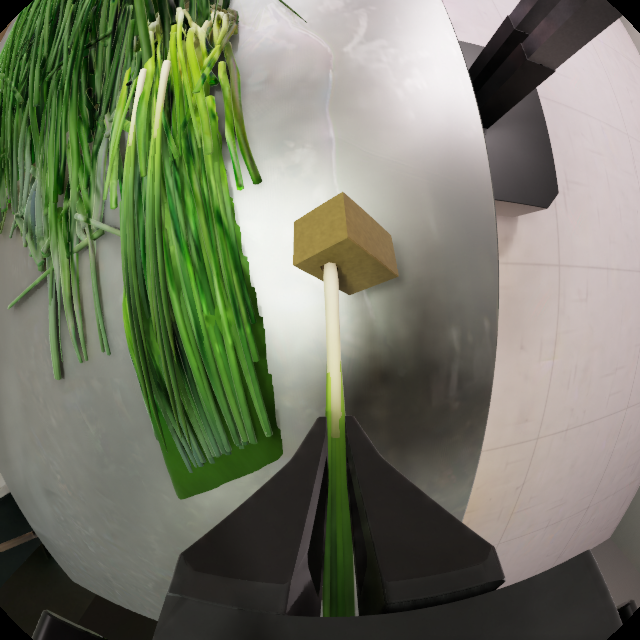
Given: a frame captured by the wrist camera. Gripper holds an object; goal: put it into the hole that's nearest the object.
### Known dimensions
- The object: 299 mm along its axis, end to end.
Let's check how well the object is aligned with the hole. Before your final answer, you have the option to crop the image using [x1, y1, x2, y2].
[270, 230, 380, 340]
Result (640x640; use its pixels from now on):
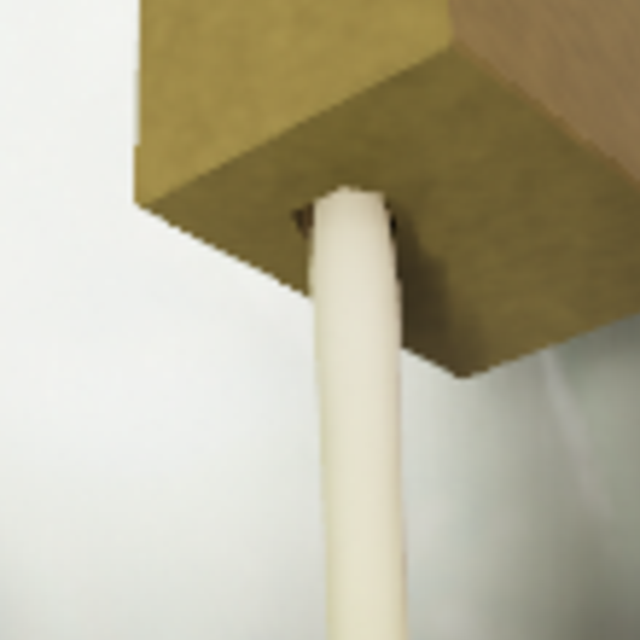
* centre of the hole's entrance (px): (344, 221)
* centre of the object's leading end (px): (350, 195)
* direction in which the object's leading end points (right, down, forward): [-0.02, -0.93, 0.38]
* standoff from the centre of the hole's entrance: 1 mm
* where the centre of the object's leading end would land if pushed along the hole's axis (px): (350, 184)

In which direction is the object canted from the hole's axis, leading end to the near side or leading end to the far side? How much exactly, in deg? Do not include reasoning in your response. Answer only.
0.6° to the far side

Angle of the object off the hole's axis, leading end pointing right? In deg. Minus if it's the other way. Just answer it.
0.5

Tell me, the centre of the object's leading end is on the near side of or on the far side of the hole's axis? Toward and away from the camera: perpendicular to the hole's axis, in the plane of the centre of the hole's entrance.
near side

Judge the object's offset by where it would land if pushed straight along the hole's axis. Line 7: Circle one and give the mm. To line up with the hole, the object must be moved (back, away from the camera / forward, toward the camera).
Back, away from the camera, 6 mm
